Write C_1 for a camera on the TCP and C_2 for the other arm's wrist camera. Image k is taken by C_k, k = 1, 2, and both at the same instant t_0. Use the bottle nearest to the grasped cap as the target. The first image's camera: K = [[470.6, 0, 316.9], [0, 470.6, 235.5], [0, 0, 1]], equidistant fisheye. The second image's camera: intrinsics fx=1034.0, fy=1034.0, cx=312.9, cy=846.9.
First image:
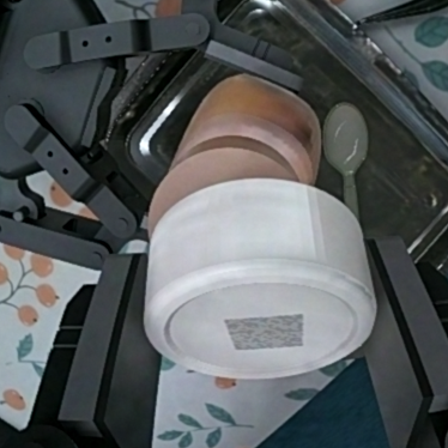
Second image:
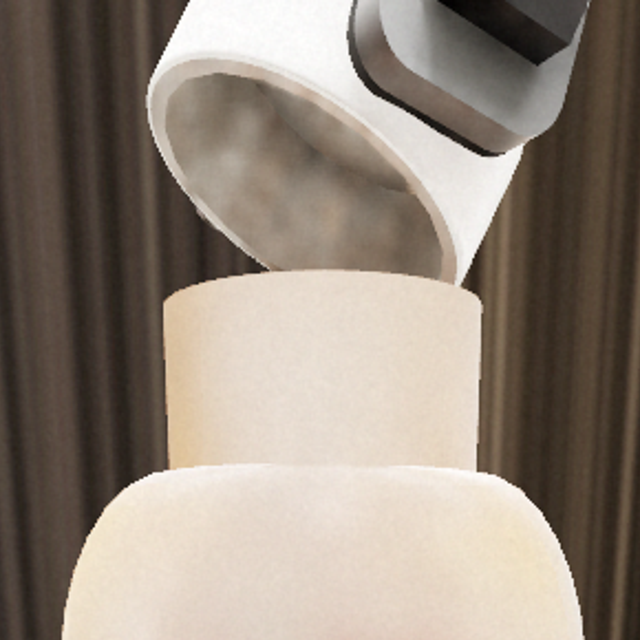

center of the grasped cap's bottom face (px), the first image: (257, 254)
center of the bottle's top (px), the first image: (230, 231)
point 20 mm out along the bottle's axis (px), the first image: (225, 269)
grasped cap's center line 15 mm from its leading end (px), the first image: (261, 322)
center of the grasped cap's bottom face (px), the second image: (304, 203)
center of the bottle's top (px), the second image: (321, 311)
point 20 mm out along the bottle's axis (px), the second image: (320, 113)
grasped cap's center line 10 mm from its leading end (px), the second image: (342, 126)
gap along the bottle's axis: 13 mm
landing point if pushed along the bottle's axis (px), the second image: (305, 321)
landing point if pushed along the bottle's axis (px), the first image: (256, 232)
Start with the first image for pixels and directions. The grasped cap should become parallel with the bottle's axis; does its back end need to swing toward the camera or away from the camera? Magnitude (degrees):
toward, 30 deg
